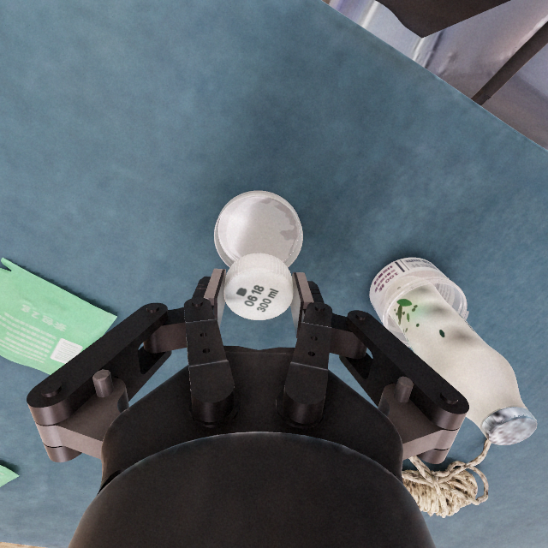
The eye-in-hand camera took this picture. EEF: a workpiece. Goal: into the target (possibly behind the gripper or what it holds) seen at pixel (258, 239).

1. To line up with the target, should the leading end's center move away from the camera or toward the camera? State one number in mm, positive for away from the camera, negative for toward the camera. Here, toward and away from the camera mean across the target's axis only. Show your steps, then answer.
Leading end at (259, 278), target at (258, 239)
Gap along the axis ≈ 26.7 mm
Pushed straight in, it lands at (259, 259)
Its miss has a component of 20.5 px away from the camera
Scale that way ≈ 1.33 px/mm
Offset = 20.5 / 1.33 = 15.4 mm
So: -15.4

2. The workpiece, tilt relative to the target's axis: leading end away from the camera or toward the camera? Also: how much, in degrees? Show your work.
Leading end at (259, 278)
10 mm back along its center line: (258, 289)
If it were straight, that would be at (259, 287)
The difference has a component of 2.3 px away from the camera
At about 1.43 px/mm, that's 2.3 / 1.43 = 1.6 mm
Its tail end leans asin(1.6 / 10) = 9° that way, so its leading end points toward the camera
So: Toward, 9 degrees
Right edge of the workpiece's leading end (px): (290, 279)
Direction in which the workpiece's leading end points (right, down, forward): [-0.02, -0.62, 0.79]
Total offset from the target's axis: 15.4 mm
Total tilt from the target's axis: 9 degrees
